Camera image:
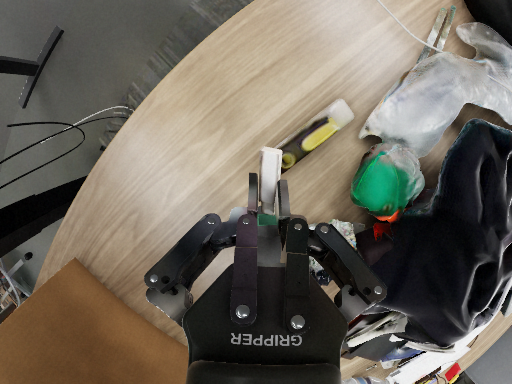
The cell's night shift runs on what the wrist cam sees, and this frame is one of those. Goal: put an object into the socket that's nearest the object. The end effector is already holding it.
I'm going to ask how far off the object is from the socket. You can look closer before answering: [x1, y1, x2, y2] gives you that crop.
[220, 140, 320, 240]
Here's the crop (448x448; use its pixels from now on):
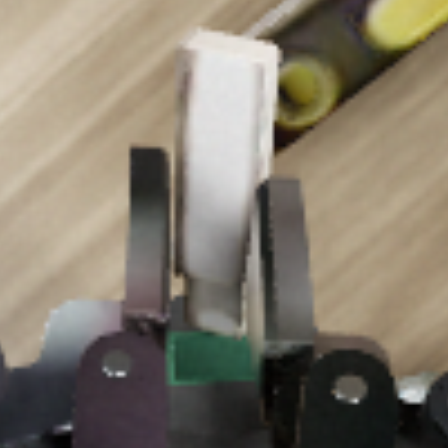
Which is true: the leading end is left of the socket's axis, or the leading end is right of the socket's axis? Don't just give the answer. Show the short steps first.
Leading end at (215, 325), socket at (223, 356)
Gap along the axis ≈ 8.0 mm
Pushed straight in, it lands at (215, 356)
Its miss has a component of 8.0 px left
Scale that way ≈ 5.3 px/mm
Offset = 8.0 / 5.3 = 1.5 mm
Final answer: Left
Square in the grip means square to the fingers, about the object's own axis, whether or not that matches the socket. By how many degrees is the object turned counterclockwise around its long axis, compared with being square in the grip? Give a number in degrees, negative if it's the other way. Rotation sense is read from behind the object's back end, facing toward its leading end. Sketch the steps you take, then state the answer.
Across its leading end, its midline runs from (187, 316) to (244, 333)
Square in the fingers, that would run from (184, 324) to (246, 325)
So it's rolled about 21° clockwise
Final answer: -21
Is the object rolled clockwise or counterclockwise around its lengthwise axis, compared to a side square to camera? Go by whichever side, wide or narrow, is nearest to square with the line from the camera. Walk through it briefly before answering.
Across its leading end, its midline runs from (187, 316) to (244, 333)
Square to the camera, that would run from (185, 323) to (246, 326)
So it's rolled about 19° clockwise
Final answer: Clockwise
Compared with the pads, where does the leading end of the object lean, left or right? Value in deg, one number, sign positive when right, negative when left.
0
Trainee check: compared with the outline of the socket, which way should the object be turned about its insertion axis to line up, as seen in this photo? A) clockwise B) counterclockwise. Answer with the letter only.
B
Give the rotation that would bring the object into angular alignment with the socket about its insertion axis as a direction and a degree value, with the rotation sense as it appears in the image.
anticlockwise 24 deg
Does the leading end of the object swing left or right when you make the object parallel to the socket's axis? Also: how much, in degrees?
2° right
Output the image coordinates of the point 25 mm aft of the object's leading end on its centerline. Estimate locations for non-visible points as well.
(221, 217)
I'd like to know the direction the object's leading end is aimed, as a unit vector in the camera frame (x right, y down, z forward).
[-0.01, 0.78, 0.63]
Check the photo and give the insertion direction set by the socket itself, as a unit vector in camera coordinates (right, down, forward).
[0.03, 0.79, 0.61]
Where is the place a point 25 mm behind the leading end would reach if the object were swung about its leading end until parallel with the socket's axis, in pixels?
(216, 216)
